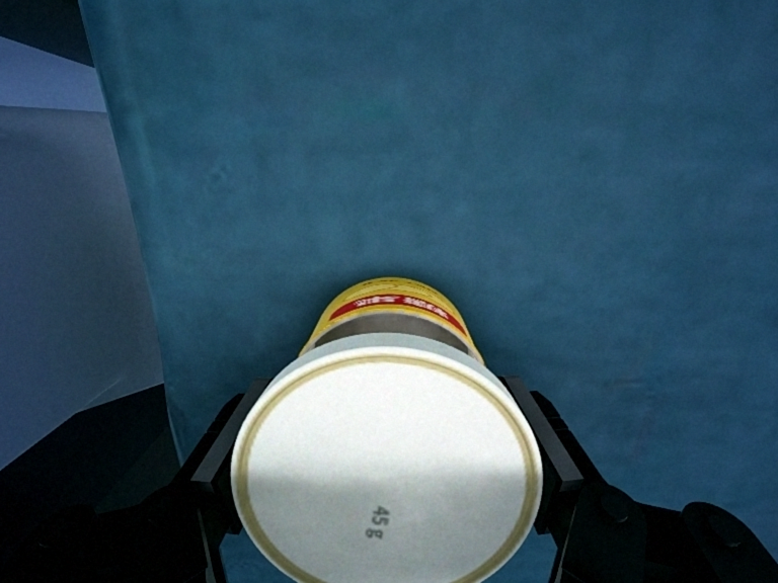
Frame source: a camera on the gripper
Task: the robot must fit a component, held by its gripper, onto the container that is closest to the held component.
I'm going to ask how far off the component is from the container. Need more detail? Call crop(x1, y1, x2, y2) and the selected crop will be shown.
crop(190, 163, 610, 583)
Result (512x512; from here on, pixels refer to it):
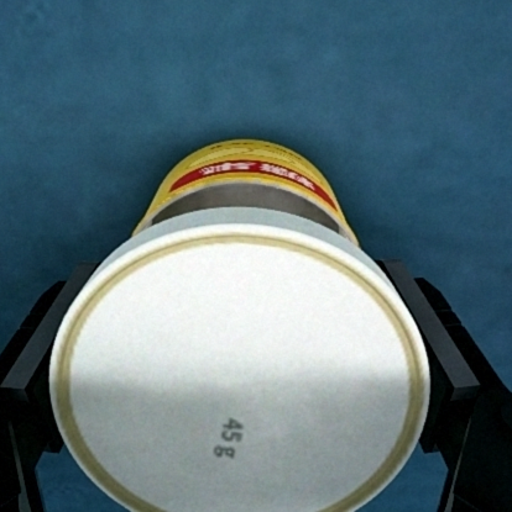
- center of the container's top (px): (243, 291)
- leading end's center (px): (239, 368)
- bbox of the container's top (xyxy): [119, 179, 368, 385]
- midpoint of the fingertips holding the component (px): (240, 274)
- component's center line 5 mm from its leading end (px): (238, 386)
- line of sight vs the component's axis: 41°
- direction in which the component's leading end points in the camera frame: [0.02, -0.24, 0.97]
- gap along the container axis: 31 mm
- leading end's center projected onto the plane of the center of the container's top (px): (242, 281)

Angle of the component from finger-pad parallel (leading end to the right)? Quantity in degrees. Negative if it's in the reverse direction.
0

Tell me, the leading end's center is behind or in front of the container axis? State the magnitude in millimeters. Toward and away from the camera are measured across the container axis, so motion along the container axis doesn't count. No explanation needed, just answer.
3 mm in front

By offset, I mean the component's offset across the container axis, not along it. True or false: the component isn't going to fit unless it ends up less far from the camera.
False

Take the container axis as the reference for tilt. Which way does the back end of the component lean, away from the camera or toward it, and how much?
Toward the camera, 5 degrees.
